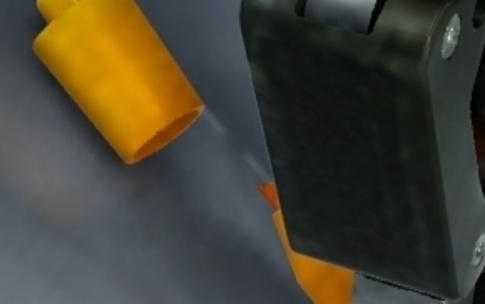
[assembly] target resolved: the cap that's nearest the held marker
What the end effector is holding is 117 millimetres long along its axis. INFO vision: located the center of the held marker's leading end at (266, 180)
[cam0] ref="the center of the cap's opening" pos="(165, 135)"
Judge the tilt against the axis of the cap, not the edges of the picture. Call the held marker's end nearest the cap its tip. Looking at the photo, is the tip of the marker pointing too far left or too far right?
It's pointing too far left.

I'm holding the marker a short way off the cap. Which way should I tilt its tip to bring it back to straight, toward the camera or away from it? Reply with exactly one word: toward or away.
away

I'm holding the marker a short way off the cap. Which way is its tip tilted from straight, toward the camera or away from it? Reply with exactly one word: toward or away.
toward

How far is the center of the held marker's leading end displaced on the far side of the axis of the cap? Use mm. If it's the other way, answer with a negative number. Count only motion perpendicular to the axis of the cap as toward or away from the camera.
-2

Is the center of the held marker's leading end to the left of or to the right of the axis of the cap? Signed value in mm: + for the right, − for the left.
9

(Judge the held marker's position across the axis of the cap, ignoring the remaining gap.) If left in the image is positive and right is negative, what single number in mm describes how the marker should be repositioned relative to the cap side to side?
+9 mm

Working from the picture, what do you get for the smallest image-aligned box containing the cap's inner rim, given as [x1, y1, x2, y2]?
[132, 109, 199, 160]

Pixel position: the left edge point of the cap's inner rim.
(132, 160)

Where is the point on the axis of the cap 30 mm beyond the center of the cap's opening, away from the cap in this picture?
(275, 282)

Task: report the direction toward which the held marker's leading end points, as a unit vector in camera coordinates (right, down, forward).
[-0.63, -0.78, -0.04]

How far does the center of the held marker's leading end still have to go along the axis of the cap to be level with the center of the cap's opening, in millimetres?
16 mm

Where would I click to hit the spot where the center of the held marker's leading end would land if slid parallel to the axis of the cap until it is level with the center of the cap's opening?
(207, 102)

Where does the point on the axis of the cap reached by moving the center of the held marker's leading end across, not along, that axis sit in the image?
(223, 213)

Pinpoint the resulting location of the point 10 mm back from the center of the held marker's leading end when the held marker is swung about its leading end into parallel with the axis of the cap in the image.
(302, 229)

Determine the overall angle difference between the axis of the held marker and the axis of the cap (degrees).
8
